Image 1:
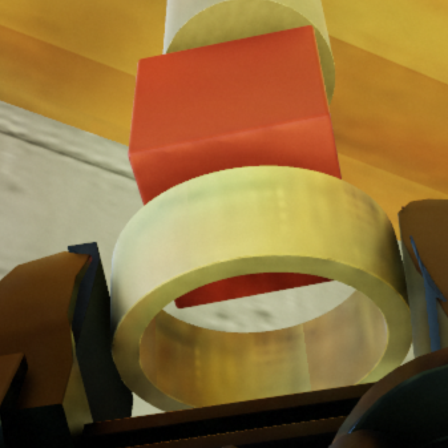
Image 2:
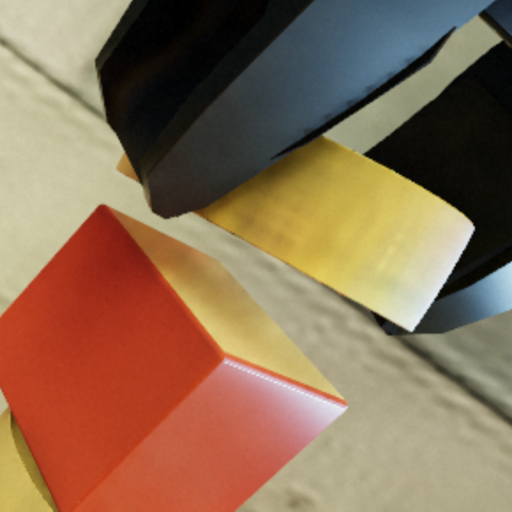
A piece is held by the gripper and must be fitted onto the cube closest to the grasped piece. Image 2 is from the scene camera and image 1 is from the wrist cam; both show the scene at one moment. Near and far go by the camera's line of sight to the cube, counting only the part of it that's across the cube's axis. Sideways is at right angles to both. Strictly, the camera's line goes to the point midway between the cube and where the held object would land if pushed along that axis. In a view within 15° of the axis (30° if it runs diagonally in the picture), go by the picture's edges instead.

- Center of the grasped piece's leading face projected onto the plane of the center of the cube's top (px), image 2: (209, 285)
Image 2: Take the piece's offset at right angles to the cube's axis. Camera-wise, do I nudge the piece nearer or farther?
nearer
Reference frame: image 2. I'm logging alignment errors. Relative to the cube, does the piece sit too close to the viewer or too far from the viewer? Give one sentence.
It sits too far from the viewer.
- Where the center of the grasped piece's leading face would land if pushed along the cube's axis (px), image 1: (253, 231)
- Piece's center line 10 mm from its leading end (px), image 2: (287, 181)
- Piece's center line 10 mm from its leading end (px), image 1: (261, 321)
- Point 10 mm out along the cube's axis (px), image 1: (250, 259)
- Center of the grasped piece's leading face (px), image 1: (255, 264)
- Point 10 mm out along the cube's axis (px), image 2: (271, 246)
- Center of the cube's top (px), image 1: (248, 219)
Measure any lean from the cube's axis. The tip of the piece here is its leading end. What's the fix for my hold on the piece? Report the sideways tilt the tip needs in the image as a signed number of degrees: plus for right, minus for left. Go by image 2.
-13°
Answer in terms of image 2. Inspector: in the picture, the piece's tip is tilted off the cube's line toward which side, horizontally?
Right
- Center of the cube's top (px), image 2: (220, 298)
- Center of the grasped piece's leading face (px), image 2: (250, 243)
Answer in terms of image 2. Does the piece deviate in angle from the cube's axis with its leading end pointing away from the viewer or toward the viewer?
Toward
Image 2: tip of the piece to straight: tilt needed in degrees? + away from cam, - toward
+9°
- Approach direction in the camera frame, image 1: [-0.05, -0.60, 0.79]
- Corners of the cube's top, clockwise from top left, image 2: (99, 198), (217, 257), (354, 407), (224, 355)
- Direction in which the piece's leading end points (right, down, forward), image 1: [-0.09, -0.79, 0.61]
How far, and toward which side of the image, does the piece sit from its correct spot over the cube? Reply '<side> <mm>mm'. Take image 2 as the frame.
left 2.1mm
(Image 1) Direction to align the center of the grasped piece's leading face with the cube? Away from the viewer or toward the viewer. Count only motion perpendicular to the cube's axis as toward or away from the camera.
Toward
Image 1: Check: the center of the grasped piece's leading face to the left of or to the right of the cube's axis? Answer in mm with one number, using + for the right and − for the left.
0.7
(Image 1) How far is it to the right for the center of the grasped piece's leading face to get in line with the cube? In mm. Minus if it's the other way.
-0.7
